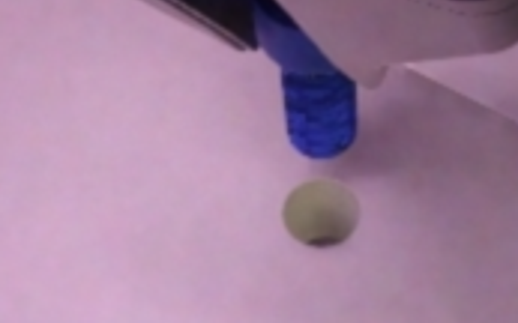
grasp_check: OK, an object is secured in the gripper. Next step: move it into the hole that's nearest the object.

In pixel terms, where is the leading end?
(322, 128)
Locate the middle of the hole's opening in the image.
(321, 211)
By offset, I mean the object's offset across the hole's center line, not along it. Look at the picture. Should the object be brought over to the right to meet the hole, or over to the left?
left
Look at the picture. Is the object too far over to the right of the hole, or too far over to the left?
right
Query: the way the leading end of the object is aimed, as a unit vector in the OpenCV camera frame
[0.03, 0.40, 0.91]
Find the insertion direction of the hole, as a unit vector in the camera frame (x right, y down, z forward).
[0.03, 0.40, 0.91]
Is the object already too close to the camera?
No
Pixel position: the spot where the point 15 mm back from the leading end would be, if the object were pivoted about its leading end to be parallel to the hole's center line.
(317, 54)
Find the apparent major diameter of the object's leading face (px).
71 px
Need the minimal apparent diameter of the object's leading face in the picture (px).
61 px
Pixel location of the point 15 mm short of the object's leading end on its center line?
(317, 54)
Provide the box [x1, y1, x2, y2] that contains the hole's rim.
[283, 178, 360, 245]
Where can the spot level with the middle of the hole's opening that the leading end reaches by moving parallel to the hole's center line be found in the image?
(323, 145)
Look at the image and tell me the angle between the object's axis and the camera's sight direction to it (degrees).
33°
